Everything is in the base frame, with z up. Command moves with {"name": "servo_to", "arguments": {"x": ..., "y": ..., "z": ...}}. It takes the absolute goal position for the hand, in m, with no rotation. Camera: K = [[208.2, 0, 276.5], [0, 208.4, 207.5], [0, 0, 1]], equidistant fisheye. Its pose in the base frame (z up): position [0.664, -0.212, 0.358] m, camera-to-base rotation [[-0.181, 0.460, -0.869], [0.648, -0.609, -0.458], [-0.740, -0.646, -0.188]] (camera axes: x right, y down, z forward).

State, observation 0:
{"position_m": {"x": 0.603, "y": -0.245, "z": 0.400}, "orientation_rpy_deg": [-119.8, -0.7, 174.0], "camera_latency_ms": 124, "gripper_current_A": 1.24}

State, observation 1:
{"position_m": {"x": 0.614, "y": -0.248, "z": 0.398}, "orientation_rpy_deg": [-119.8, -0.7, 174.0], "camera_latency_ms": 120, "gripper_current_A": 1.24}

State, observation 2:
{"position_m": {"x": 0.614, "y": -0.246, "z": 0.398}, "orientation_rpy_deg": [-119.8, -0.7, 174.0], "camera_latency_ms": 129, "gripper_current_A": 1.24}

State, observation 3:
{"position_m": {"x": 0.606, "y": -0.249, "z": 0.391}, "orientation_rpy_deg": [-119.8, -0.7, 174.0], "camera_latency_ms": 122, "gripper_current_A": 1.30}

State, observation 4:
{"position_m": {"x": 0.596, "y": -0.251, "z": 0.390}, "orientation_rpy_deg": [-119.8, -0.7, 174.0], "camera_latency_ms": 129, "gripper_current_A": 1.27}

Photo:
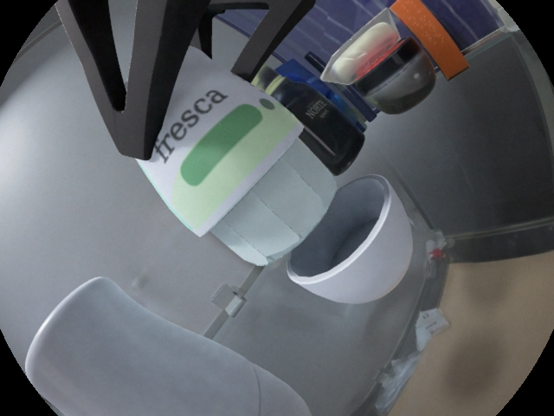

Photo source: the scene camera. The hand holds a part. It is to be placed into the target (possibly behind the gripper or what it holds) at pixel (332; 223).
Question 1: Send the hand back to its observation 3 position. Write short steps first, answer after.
Now at {"x": 0.596, "y": -0.251, "z": 0.390}
Move by {"x": 0.010, "y": 0.002, "z": 0.001}
x: 0.596 + 0.010 = 0.606
y: -0.251 + 0.002 = -0.249
z: 0.390 + 0.001 = 0.391
=> {"name": "servo_to", "arguments": {"x": 0.606, "y": -0.249, "z": 0.391}}
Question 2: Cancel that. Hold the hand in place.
{"name": "servo_to", "arguments": {"x": 0.596, "y": -0.251, "z": 0.390}}
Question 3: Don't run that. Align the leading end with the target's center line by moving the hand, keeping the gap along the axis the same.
{"name": "servo_to", "arguments": {"x": 0.595, "y": -0.241, "z": 0.390}}
